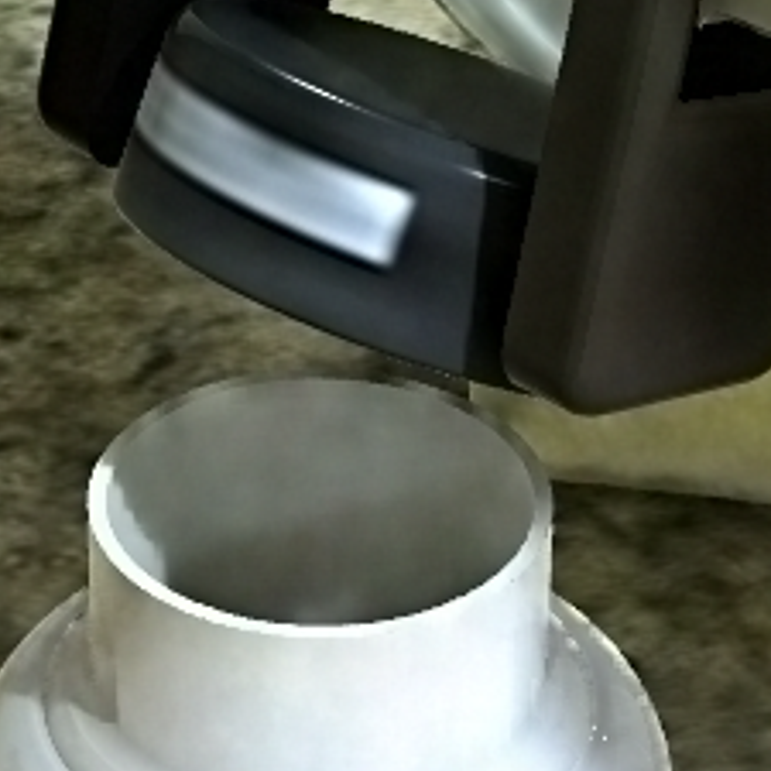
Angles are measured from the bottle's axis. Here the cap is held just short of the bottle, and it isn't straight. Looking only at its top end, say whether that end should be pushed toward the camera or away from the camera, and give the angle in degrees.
Toward the camera, 20°
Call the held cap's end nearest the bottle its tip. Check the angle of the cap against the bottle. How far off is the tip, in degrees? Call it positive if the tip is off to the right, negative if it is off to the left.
-18°
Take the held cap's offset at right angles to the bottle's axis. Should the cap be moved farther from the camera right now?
No
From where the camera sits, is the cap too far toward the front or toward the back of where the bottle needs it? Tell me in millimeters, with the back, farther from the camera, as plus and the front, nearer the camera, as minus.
+4.6 mm
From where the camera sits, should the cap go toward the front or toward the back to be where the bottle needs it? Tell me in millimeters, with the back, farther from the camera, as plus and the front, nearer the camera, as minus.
-4.6 mm
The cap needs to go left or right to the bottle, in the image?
Left
